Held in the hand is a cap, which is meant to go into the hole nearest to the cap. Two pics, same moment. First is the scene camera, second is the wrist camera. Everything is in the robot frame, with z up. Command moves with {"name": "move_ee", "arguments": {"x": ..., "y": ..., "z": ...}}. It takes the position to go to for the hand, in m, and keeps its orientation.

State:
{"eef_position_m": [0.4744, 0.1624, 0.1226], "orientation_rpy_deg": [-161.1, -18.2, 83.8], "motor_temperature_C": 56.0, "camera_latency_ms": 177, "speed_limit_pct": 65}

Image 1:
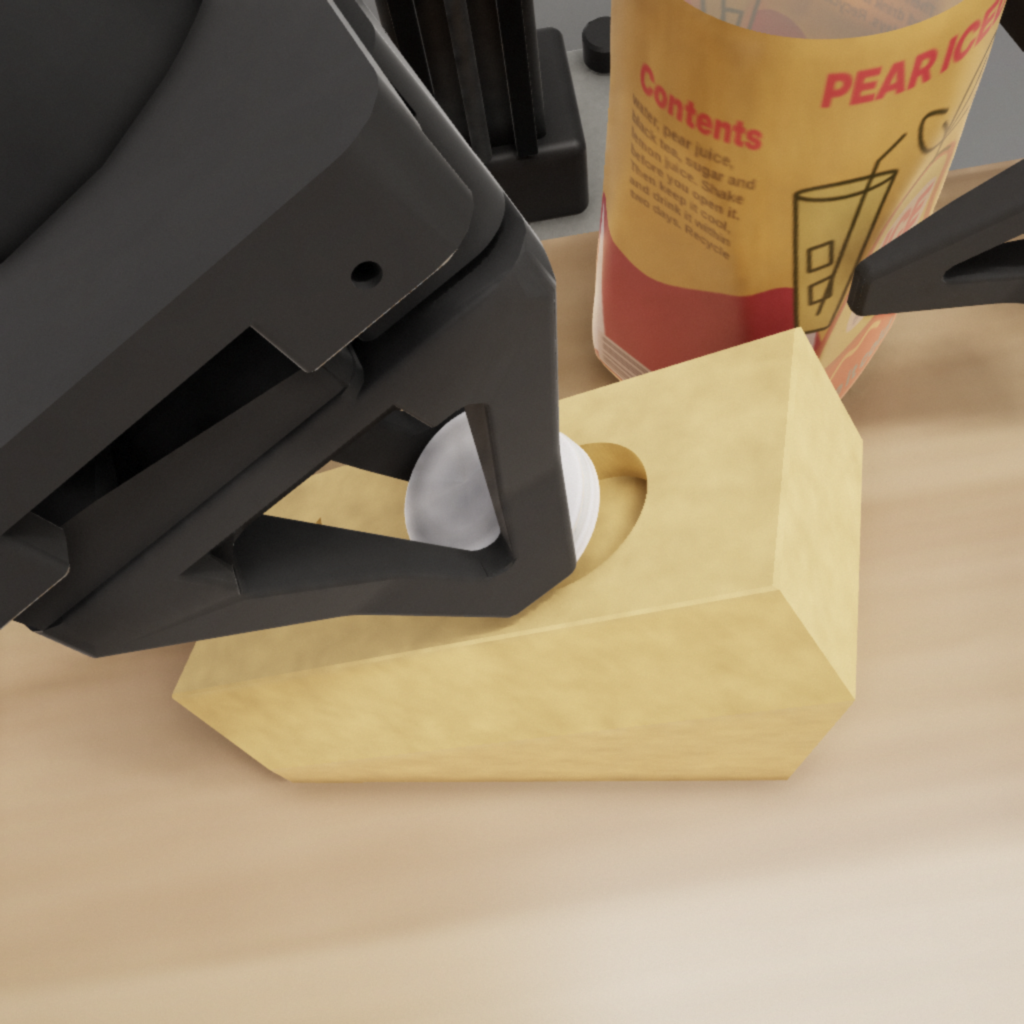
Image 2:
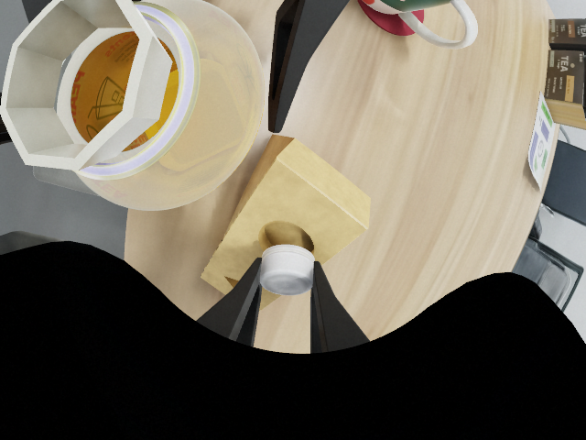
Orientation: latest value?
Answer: [-161.1, -18.2, 83.8]

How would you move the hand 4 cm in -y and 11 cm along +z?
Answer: {"name": "move_ee", "arguments": {"x": 0.4744, "y": 0.1224, "z": 0.2326}}
